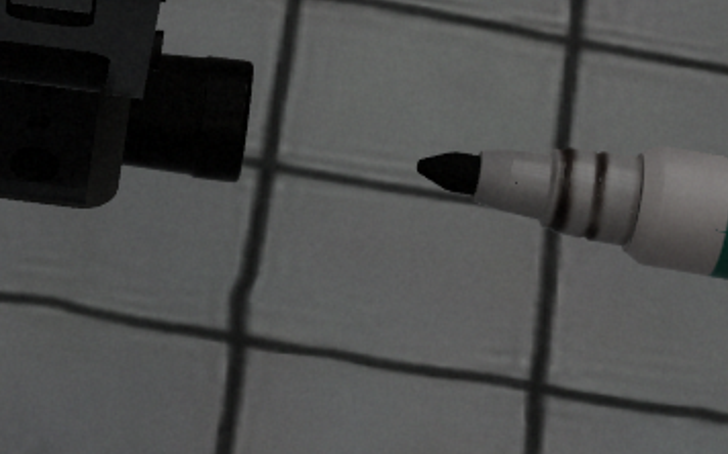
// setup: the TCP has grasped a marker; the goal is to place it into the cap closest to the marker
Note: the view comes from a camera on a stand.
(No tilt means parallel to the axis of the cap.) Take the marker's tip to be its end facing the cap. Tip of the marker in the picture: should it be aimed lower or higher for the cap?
lower
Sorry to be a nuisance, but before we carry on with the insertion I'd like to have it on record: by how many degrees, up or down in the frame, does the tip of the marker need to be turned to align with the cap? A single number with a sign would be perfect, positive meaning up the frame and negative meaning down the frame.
-3°
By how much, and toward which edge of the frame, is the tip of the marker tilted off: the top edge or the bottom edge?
3° toward the top edge
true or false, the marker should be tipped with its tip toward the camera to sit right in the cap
false
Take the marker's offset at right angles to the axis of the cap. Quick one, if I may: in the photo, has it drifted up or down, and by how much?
Down, 2.8 mm
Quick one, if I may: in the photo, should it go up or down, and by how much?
Up, 2.8 mm
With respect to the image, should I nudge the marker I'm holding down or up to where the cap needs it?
up
